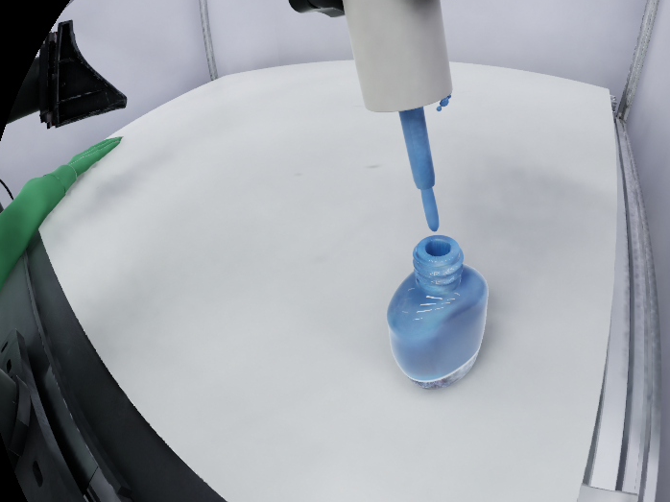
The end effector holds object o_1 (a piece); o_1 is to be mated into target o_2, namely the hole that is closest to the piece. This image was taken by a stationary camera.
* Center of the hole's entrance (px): (437, 247)
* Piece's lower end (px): (434, 229)
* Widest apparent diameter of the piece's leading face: 11 px
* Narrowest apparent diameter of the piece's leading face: 7 px
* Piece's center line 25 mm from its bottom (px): (416, 138)
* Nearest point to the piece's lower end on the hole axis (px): (437, 237)
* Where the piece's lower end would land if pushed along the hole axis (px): (434, 239)

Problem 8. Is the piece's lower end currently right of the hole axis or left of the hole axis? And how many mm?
0.7 mm left

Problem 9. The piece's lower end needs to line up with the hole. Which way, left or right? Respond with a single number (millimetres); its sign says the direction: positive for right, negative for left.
+0.7

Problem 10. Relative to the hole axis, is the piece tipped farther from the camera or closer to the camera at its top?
Closer

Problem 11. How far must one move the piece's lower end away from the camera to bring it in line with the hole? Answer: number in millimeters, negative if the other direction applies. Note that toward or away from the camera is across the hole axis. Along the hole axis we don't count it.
-3.2

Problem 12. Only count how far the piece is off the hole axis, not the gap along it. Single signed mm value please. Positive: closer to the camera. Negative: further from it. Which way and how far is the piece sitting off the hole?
-3.2

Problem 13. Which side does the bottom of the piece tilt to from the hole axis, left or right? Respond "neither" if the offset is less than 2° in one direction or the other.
Right
